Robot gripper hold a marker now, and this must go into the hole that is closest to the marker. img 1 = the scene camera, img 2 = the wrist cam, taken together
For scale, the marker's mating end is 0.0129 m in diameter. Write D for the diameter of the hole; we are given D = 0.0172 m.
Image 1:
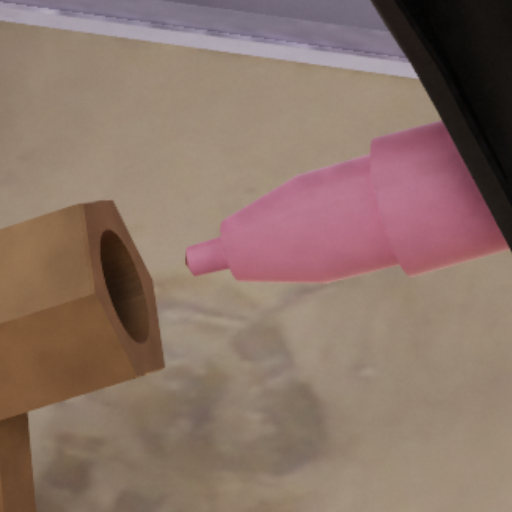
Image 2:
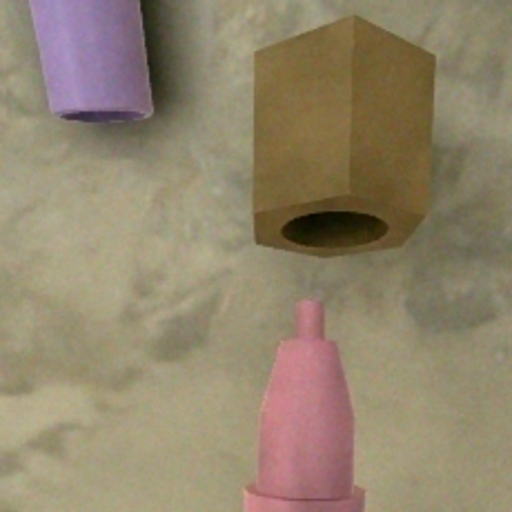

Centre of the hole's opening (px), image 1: (124, 286)
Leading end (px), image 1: (185, 263)
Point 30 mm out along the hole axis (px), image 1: (319, 224)
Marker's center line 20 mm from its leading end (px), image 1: (318, 227)
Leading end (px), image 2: (310, 296)
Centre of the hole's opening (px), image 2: (334, 231)
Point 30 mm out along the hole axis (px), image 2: (328, 418)
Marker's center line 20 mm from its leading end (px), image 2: (306, 422)
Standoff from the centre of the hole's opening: 10.8 mm
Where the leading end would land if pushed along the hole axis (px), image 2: (312, 225)
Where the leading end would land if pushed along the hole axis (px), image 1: (114, 285)
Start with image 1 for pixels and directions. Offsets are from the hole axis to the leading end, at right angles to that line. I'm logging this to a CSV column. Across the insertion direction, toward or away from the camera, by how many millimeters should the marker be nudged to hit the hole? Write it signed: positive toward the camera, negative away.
-4.5
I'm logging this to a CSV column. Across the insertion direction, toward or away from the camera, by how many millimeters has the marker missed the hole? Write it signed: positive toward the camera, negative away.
4.5
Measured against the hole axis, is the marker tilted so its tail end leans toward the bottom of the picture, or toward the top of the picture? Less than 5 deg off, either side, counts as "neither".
neither
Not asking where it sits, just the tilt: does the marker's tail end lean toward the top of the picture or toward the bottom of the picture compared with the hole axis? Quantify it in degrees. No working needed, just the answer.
3 deg down
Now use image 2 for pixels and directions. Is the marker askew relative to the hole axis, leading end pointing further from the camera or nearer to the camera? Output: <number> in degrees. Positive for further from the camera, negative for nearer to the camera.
-3
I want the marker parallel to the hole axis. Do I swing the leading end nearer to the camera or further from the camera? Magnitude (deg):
3 deg further
